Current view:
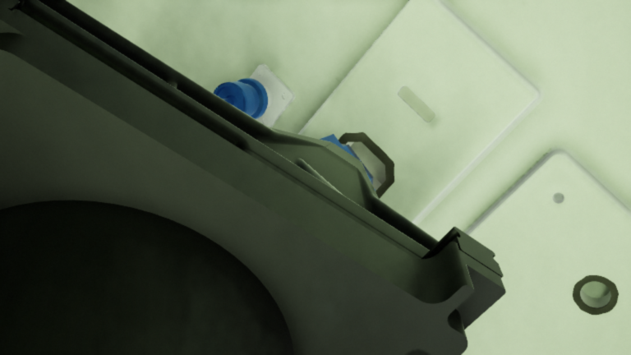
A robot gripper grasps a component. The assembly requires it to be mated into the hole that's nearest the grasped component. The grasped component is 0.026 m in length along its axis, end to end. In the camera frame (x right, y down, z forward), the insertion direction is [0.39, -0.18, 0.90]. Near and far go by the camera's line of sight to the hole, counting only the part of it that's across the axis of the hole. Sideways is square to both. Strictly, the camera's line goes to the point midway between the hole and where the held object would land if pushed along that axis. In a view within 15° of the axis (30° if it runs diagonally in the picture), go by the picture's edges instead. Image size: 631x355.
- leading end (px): [351, 168]
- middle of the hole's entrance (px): [363, 163]
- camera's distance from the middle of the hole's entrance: 23.2 cm
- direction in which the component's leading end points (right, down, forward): [0.39, -0.18, 0.90]
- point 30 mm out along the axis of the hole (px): [331, 180]
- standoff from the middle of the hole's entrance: 15.9 mm
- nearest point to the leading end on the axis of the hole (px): [347, 172]
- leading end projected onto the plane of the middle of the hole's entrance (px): [367, 160]
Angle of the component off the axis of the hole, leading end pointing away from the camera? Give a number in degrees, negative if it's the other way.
0
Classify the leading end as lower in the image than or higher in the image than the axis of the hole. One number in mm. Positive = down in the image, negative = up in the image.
-0.4
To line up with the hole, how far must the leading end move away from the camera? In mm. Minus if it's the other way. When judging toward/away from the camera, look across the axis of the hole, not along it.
1.9
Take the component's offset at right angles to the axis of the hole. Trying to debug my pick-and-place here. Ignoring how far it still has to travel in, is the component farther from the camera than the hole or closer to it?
Closer
